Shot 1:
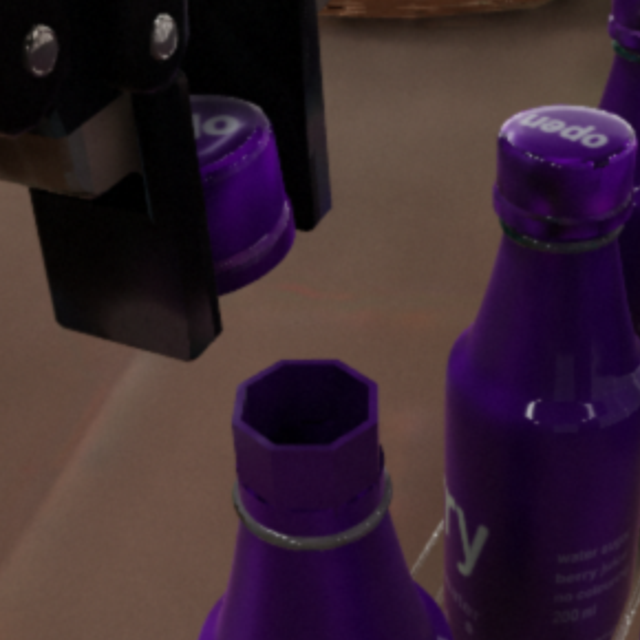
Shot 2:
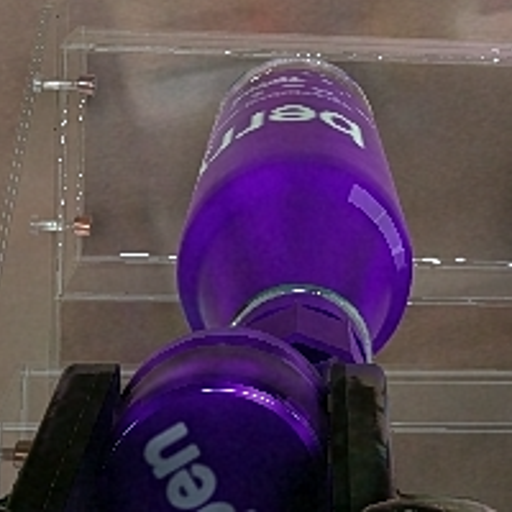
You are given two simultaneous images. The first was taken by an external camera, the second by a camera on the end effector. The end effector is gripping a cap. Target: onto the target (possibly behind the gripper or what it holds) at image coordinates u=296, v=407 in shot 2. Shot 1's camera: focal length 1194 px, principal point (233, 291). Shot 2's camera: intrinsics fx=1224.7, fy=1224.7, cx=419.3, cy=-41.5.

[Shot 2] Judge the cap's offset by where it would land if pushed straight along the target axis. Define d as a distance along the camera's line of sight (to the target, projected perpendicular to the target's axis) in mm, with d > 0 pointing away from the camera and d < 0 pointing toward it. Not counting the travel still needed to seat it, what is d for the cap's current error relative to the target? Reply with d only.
-10.7

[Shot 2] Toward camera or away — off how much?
10.7 mm toward the camera.

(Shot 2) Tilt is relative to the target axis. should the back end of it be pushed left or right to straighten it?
right

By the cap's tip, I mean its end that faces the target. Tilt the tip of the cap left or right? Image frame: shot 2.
Left

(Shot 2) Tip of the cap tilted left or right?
Right

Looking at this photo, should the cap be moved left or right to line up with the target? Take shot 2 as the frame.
It should be moved right.

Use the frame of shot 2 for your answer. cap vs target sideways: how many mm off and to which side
9.8 mm, left

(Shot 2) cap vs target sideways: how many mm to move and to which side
9.8 mm, right

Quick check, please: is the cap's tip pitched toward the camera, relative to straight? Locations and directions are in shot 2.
No

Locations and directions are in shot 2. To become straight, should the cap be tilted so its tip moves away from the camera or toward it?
It should be tilted so its tip moves toward the camera.
